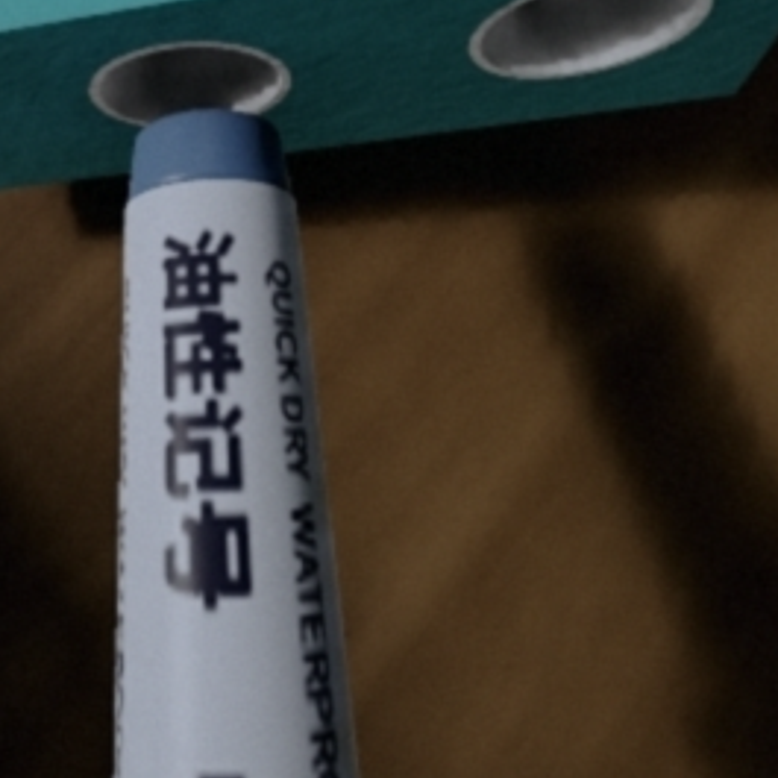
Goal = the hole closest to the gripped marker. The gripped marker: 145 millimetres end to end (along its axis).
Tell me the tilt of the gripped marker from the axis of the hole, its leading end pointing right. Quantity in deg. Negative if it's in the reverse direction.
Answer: 0.4

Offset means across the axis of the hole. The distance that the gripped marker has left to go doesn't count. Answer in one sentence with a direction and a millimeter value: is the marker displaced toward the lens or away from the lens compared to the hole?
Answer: It is displaced 3.7 mm away from the lens.

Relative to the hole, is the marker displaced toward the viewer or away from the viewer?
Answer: Away from the viewer

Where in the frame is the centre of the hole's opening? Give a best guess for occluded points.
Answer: [189, 89]

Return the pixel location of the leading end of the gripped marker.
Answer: [206, 135]

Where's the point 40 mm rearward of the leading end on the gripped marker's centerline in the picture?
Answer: [229, 598]

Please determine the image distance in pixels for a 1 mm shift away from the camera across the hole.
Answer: 4.5

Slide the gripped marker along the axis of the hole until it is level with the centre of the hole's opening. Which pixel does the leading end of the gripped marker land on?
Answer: [205, 104]
